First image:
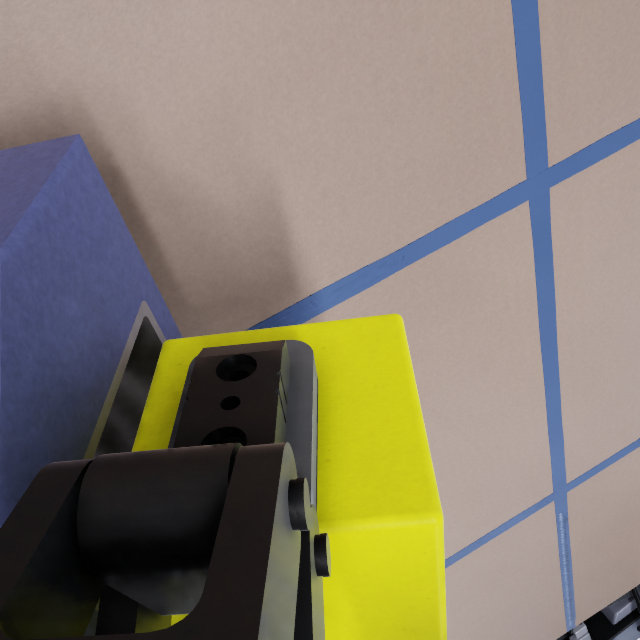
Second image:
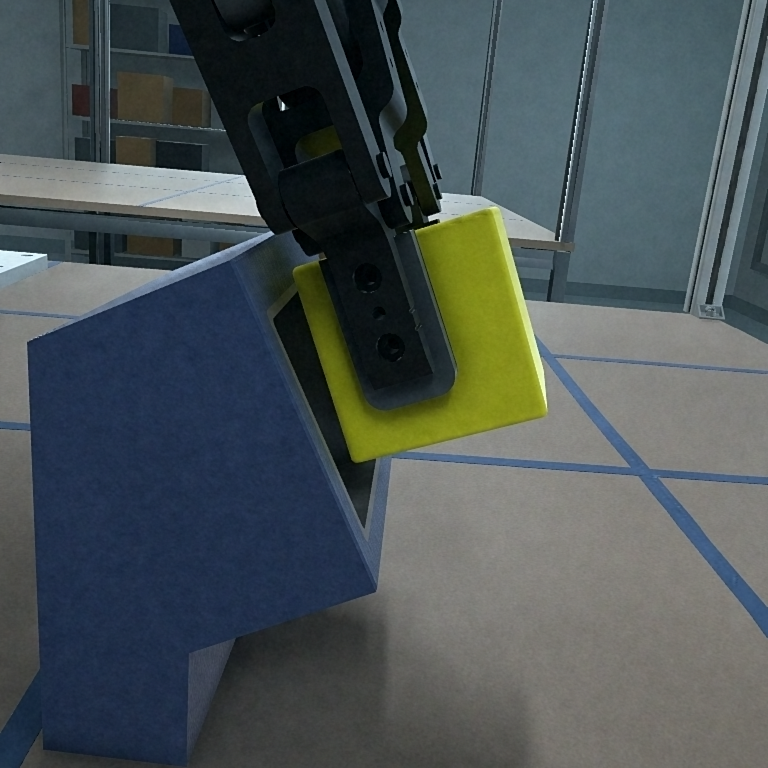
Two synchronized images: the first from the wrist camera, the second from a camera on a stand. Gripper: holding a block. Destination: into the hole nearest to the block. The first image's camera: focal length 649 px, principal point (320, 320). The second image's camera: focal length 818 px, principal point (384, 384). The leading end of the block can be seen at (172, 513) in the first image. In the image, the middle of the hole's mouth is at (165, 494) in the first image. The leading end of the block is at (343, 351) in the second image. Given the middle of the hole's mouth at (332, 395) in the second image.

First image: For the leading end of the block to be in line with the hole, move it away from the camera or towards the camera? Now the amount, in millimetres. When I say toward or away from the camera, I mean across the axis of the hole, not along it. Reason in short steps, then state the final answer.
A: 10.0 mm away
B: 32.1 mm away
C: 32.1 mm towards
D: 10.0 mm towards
The first image: leading end at (172, 513), hole at (165, 494)
The second image: leading end at (343, 351), hole at (332, 395)
Let g be the gap along the axis, d the offset away from the first image's camera, and s the offset downward in the first image
s ≈ 4.0 mm
In the first image it looks 1.3 mm out along the axis: 0.91 g + 0.42 d - 0.01 s = 1.3
In the second image it looks -10.1 mm across the axis (down is positive): 0.74 d - 0.67 s = -10.1
Solving: g = 6.1 mm, d = -10.0 mm
Answer: A
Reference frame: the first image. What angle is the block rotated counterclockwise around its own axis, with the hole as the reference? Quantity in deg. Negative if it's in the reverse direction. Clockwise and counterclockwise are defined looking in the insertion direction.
-6
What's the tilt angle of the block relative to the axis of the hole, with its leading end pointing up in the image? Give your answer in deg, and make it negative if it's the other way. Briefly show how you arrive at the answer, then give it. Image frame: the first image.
Leading end at (172, 513)
30 mm back along its center line: (325, 498)
If it were straight, that would be at (322, 499)
The difference has a component of 0.4 px up in the image
At about 5.46 px/mm, that's 0.4 / 5.46 = 0.1 mm
Its tail end leans asin(0.1 / 30) = 0° that way
Answer: 0
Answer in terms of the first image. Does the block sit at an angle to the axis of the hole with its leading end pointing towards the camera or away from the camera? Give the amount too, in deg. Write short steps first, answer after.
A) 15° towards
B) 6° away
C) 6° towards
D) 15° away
If it were straight, the block would be seen about 66° from end-on
It's seen about 72° from end-on
Its tail end leans 72 - 66 = 6° away from the camera, so its leading end points towards the camera
Answer: C
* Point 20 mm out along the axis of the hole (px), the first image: (254, 485)
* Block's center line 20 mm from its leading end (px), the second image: (413, 331)
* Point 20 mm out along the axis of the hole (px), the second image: (402, 369)
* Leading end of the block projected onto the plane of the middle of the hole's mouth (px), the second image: (322, 359)
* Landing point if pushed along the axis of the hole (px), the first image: (144, 516)
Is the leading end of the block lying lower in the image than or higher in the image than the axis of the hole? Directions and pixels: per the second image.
Higher
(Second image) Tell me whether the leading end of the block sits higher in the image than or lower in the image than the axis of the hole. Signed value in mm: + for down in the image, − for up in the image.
-10.0
